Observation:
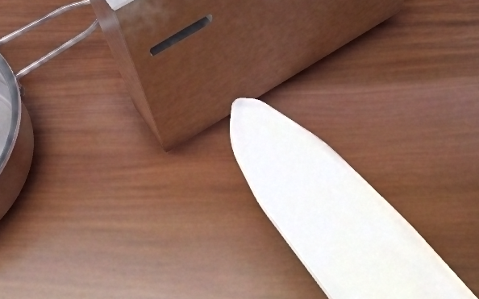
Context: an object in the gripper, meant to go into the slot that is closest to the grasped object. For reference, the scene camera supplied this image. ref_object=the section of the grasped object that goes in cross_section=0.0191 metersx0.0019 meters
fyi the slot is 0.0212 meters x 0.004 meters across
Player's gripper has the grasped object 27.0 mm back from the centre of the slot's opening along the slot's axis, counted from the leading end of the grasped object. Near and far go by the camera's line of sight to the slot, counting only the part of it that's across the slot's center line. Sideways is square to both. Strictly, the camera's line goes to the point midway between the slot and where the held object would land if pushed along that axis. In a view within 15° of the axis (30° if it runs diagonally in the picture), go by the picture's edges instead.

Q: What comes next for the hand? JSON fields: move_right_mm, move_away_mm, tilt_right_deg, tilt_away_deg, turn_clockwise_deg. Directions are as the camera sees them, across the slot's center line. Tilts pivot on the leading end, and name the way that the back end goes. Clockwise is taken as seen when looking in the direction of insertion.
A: {"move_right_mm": -0.5, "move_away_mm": -0.6, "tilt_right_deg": 2, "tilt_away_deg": -6, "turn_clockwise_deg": 3}
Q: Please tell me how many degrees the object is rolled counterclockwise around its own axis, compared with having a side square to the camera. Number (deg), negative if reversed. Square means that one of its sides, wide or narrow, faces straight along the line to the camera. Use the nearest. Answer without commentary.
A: -15
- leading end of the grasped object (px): [236, 99]
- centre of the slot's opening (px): [181, 35]
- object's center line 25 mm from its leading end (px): [294, 174]
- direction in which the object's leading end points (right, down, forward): [-0.53, -0.78, 0.33]
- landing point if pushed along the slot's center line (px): [183, 34]
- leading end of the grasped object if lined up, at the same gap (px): [234, 100]
